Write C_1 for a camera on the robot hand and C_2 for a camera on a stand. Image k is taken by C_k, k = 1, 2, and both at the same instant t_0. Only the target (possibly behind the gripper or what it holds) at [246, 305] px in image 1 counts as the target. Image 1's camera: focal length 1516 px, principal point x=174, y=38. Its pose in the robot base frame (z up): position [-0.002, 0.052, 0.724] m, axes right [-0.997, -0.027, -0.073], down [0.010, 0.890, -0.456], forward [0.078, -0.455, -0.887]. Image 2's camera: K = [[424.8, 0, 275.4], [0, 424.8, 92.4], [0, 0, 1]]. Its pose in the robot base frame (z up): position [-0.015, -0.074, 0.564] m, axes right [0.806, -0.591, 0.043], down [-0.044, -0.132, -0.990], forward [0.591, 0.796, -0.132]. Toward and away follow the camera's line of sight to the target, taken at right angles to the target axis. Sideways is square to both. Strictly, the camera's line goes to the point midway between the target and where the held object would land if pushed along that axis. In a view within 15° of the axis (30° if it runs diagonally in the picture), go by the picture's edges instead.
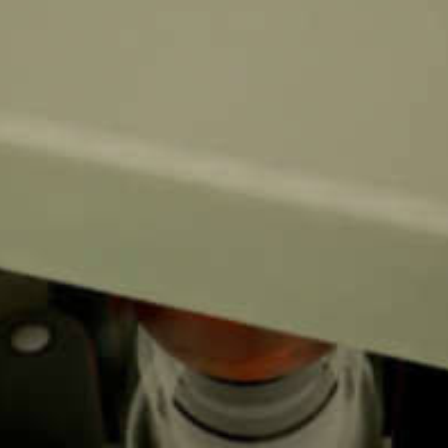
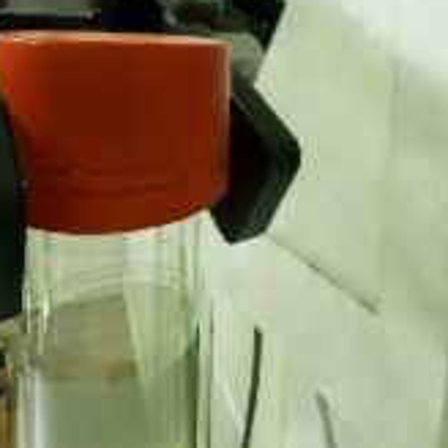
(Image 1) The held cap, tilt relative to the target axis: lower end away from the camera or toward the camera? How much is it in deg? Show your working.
Lower end at x=247, y=258
10 mm back along its center line: x=245, y=228
If it were straight, that would be at x=244, y=230
The difference has a component of 1.9 px away from the camera
At about 7.88 px/mm, that's 1.9 / 7.88 = 0.2 mm
Its top leans asin(0.2 / 10) = 1° that way, so its lower end points toward the camera
Answer: 1 deg toward
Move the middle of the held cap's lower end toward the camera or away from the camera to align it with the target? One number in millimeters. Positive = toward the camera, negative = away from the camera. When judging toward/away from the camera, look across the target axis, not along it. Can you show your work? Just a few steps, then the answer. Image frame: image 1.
Image 1: lower end at x=247, y=258, target at x=246, y=305
Image 2: lower end at x=122, y=185, target at x=117, y=216
Let g be the gap along the axis, d the offset away from image 1's camera, and s the offset to the right in image 1
s ≈ 0.7 mm
In image 1 it looks 5.8 mm out along the axis: 0.3 g + 0.95 d - 0.01 s = 5.8
In image 2 it looks 4.3 mm out along the axis: 0.92 g - 0.37 d - 0.14 s = 4.3
Solving: g = 6.4 mm, d = 4.1 mm
Answer: 4.1
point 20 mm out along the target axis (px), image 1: x=240, y=253
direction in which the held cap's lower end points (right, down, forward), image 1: [0.06, 0.48, 0.88]
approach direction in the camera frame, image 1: [0.07, 0.46, 0.89]
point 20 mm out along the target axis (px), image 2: x=116, y=93
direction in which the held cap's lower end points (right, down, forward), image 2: [-0.05, 0.99, 0.16]
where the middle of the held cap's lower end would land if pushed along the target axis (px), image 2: x=123, y=226
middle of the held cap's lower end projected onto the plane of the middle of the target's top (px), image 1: x=248, y=274
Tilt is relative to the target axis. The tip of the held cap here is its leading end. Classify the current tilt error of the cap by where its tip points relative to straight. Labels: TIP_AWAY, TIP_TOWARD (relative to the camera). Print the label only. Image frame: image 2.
TIP_AWAY
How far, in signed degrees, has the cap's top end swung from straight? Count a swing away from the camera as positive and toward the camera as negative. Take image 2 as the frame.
-2°
